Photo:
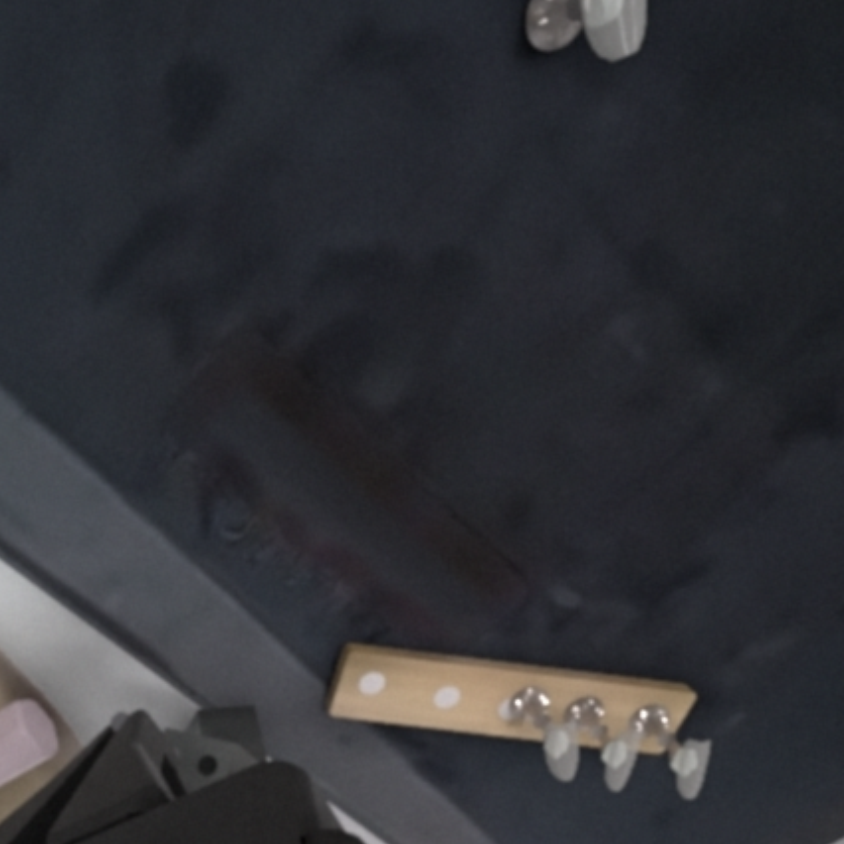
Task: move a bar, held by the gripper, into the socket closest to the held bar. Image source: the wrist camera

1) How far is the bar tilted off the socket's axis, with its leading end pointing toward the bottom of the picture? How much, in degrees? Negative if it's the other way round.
4
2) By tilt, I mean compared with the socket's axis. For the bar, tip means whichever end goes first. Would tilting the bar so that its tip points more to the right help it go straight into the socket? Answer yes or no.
no
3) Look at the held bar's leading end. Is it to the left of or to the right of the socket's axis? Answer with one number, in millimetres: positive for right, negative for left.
-6
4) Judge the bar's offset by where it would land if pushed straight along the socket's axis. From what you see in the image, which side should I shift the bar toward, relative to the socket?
The right
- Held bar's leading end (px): [170, 756]
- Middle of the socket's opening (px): [207, 765]
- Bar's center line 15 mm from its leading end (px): [142, 737]
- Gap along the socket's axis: 10 mm
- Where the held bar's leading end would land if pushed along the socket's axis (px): [184, 765]
